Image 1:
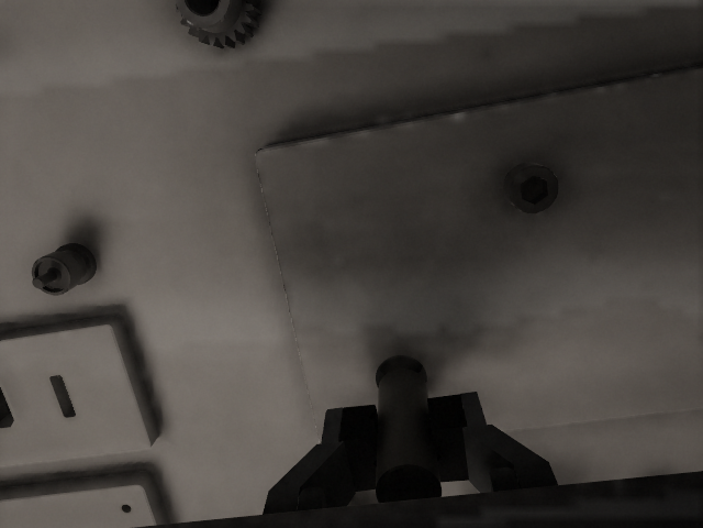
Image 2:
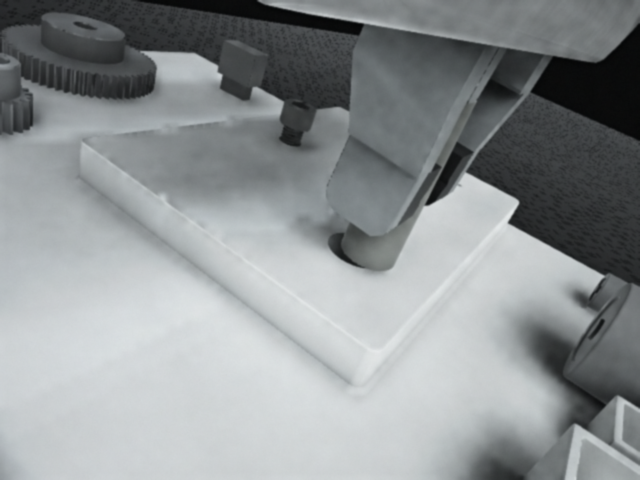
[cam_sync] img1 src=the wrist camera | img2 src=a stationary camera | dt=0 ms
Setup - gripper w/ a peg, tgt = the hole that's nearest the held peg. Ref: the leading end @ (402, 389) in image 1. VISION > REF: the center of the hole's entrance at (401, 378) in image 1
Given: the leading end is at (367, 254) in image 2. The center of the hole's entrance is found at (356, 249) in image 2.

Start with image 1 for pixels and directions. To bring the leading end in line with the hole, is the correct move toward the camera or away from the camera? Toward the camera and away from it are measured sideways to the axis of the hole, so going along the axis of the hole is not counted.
toward
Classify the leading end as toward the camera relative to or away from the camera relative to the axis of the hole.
away
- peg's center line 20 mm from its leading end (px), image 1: (404, 424)
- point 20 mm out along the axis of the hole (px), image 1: (403, 412)
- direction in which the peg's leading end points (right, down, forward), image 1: [0.06, -0.30, 0.95]
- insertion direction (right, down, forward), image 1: [0.06, -0.29, 0.95]
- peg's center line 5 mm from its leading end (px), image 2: (374, 239)
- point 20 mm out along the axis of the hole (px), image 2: (382, 189)
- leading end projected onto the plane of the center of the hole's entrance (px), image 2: (366, 256)
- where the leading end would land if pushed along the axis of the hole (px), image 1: (402, 388)
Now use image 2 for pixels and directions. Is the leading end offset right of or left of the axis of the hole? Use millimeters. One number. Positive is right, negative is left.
+3.4
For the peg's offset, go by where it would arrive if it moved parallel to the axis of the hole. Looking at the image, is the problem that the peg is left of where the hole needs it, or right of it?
It's right of it.
